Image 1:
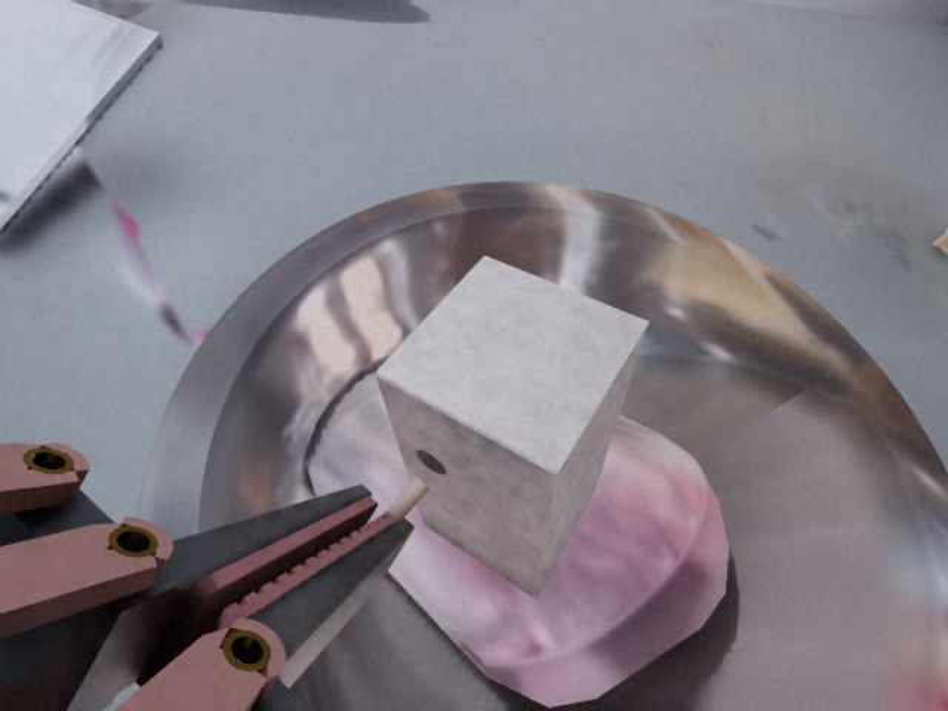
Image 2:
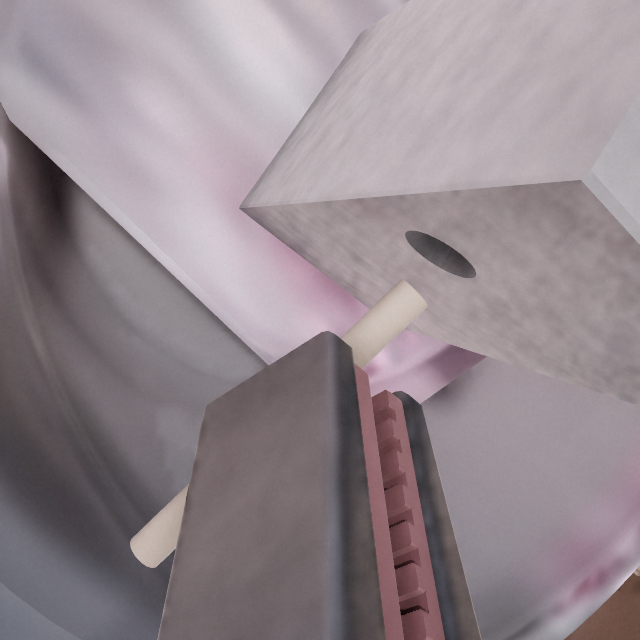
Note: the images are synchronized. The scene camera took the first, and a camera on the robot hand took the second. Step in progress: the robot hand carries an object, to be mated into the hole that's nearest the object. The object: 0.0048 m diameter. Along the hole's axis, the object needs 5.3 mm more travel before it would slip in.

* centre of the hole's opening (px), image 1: (430,462)
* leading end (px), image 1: (422,482)
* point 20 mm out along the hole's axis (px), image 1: (383,524)
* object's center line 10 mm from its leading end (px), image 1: (396,512)
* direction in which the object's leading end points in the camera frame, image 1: [0.65, -0.70, 0.28]
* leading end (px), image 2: (414,292)
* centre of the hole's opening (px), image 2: (439,254)
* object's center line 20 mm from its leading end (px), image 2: (301,401)
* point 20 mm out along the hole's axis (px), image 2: (351,390)
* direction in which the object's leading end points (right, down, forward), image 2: [0.72, -0.69, -0.02]
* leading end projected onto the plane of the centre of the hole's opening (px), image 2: (436,258)
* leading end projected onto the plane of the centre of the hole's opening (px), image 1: (434,467)

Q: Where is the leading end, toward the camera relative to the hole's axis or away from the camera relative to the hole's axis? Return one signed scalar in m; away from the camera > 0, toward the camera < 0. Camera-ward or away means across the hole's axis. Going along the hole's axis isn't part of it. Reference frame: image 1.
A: 0.0015

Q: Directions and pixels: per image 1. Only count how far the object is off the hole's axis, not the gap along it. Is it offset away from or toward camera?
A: Away

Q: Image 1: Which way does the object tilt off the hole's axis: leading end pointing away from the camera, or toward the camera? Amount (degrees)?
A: 13° toward

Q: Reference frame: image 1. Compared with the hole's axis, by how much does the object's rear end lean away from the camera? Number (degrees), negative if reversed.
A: 13

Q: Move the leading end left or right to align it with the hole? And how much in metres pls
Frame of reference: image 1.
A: 0.0017 m left

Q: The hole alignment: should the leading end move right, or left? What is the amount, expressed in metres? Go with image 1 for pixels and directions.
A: 0.0017 m left

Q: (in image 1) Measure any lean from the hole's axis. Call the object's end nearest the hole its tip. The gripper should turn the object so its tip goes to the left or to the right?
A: So the tip goes to the left.

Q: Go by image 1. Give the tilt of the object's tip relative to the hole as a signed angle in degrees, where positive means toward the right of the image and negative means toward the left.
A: +4°

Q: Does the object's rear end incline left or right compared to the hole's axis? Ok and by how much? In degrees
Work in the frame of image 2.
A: 13° left

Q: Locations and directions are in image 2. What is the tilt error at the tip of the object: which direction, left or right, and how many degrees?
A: Right, 13°

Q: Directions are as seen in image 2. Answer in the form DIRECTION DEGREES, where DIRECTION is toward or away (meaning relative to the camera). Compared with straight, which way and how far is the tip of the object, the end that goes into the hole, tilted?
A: toward 5

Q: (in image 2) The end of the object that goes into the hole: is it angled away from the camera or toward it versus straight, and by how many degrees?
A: Toward the camera, 5°
